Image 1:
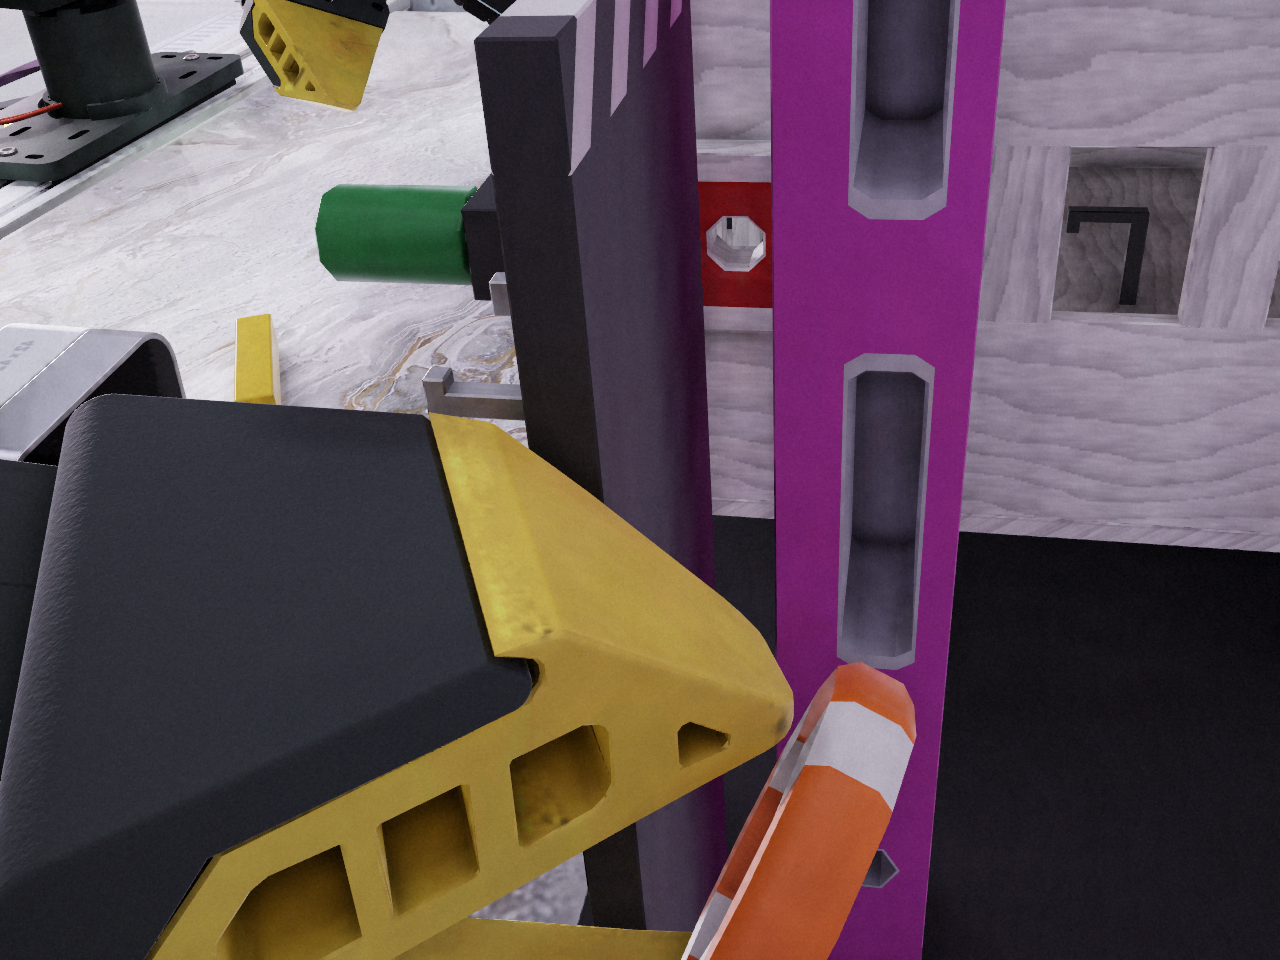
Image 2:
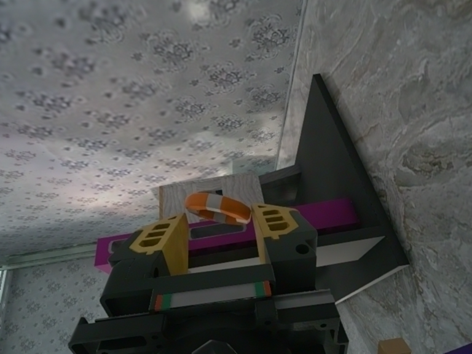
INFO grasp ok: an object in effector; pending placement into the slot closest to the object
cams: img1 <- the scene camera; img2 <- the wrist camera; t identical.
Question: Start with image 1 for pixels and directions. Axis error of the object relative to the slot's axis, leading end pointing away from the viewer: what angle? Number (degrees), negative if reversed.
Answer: 0.4

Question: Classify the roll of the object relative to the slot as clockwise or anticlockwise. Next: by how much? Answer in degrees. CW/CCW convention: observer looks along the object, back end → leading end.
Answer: clockwise, 21.2 degrees

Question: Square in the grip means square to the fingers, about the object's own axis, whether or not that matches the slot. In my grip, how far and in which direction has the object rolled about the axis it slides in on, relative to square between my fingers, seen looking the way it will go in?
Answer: 18.9° clockwise

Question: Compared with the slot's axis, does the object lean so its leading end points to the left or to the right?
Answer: right

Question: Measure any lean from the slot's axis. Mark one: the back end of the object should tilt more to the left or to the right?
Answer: right

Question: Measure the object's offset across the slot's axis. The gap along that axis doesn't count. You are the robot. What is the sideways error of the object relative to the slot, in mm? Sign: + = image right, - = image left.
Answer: -3 mm

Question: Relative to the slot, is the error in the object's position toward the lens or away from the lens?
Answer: Away from the lens

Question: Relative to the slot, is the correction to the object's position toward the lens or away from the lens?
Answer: Toward the lens
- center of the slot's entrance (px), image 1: (881, 524)
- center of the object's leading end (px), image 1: (838, 728)
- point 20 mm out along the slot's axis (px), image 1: (875, 619)
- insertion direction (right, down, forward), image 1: [0.19, -0.56, 0.81]
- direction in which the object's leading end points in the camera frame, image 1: [0.38, -0.52, 0.76]
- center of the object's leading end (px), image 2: (221, 217)
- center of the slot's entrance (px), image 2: (216, 229)
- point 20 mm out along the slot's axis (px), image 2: (213, 220)
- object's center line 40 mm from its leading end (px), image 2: (215, 203)
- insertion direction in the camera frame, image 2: [0.07, 0.53, 0.84]
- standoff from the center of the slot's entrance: 32 mm
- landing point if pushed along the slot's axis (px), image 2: (225, 232)
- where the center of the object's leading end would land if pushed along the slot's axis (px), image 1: (853, 565)
